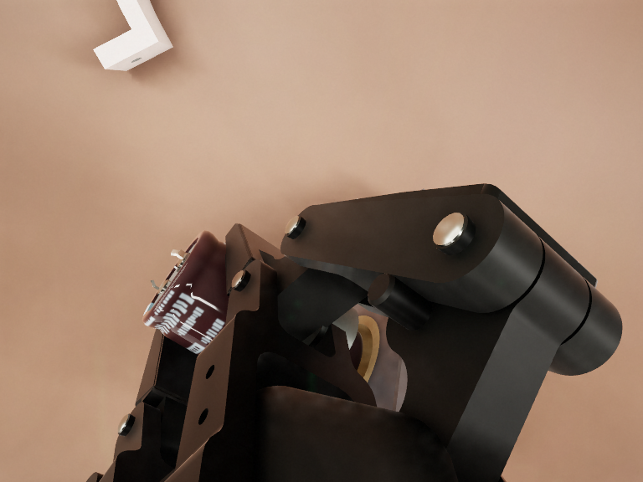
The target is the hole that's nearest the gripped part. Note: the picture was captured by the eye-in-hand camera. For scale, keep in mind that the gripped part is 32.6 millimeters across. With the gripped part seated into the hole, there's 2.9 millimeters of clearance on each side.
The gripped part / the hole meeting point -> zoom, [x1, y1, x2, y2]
[90, 112, 460, 482]
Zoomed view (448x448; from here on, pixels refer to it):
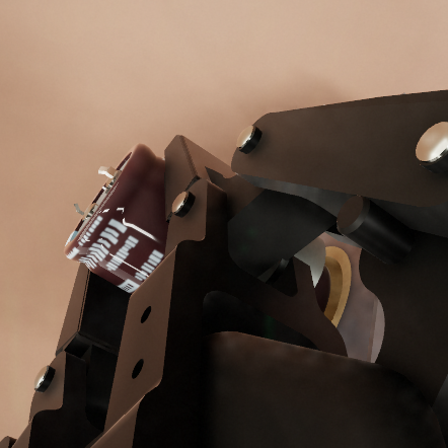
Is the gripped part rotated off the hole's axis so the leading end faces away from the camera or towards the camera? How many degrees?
0°
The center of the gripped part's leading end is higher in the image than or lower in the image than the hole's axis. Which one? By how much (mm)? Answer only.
0.0 mm
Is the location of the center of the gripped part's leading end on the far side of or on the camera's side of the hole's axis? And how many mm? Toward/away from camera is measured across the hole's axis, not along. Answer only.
3.3 mm to the camera's side
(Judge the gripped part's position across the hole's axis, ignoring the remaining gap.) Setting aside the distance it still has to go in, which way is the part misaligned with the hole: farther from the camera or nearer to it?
Nearer
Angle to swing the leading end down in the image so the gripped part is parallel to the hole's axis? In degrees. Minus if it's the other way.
1
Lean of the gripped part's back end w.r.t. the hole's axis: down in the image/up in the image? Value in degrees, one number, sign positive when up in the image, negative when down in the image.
-1
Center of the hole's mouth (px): (296, 316)
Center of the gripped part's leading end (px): (294, 315)
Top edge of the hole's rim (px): (331, 256)
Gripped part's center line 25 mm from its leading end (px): (219, 269)
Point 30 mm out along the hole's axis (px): (209, 260)
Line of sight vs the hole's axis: 64°
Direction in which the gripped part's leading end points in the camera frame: [0.78, 0.56, 0.28]
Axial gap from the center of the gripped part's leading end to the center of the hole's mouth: 2.3 mm
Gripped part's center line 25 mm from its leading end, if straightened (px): (220, 267)
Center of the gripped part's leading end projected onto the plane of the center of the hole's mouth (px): (300, 319)
